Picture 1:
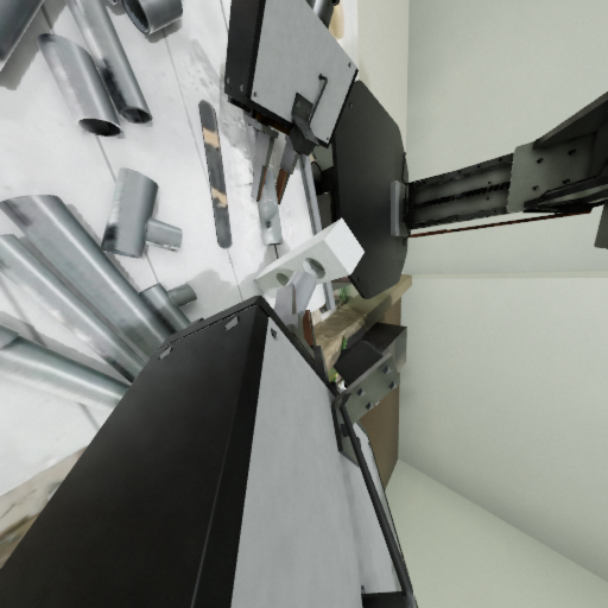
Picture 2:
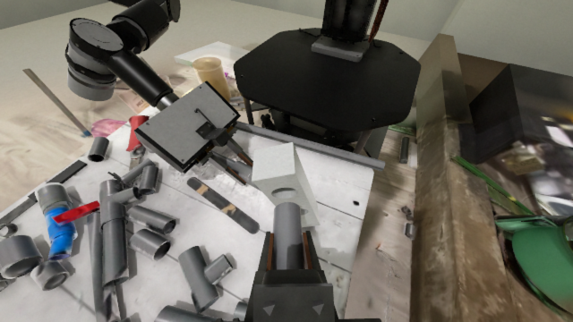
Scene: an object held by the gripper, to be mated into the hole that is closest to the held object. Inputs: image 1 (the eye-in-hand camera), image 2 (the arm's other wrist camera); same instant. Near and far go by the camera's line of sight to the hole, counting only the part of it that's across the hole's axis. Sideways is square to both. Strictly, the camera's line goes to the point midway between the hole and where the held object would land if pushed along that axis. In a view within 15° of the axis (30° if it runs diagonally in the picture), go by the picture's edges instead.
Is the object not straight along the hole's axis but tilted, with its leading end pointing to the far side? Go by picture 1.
Yes
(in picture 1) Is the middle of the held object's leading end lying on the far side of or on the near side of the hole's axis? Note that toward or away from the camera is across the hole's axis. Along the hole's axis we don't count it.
Far side
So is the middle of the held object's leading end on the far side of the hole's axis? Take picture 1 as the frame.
Yes
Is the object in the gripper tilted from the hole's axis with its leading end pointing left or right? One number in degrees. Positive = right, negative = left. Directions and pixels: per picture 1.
-8
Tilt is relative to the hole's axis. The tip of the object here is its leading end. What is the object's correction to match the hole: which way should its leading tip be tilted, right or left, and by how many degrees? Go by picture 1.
Right, 8 degrees
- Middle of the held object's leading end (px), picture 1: (304, 280)
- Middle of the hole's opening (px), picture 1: (313, 268)
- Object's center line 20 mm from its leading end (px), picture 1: (298, 293)
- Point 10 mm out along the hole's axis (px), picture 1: (309, 274)
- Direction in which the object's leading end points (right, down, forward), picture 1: [0.30, -0.71, 0.64]
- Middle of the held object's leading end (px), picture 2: (287, 209)
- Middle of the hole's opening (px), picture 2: (284, 193)
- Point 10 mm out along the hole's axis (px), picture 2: (284, 201)
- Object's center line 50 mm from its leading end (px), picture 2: (288, 259)
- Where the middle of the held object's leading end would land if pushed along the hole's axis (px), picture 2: (286, 194)
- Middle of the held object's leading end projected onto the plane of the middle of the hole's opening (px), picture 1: (312, 270)
